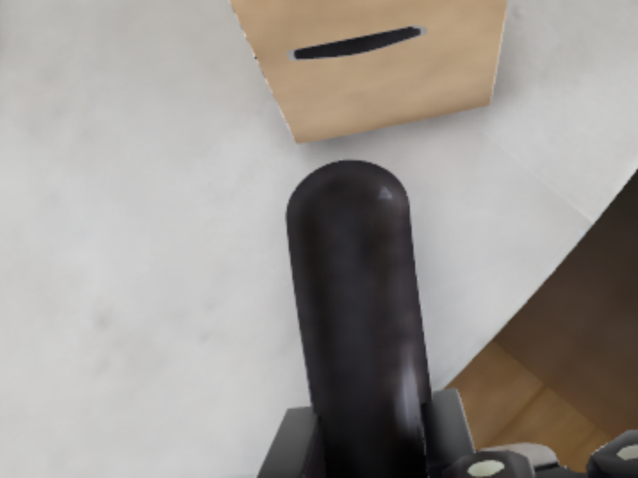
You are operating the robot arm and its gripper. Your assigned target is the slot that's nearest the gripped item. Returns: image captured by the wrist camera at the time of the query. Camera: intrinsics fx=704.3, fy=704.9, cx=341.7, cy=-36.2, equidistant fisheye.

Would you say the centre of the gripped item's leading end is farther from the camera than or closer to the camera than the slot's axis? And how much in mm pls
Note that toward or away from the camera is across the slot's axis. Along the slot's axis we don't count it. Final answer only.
15.1 mm farther
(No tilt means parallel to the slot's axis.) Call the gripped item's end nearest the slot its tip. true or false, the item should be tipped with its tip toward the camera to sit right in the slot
true
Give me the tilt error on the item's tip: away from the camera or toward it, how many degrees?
Away from the camera, 4.3°
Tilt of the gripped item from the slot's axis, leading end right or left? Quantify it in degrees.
1.0° right
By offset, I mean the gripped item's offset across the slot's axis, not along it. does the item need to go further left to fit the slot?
no
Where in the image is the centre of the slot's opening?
[357, 45]
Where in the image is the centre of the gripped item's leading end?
[340, 162]
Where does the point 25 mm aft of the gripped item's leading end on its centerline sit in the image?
[357, 276]
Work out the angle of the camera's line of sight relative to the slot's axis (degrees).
60.9
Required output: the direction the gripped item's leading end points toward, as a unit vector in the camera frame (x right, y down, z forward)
[-0.13, -0.75, 0.65]
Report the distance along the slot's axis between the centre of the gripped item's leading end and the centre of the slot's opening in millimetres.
18.7 mm
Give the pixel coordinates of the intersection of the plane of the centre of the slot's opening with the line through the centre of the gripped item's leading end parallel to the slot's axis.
[327, 84]
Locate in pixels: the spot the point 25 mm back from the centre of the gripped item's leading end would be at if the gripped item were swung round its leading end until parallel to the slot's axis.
[360, 277]
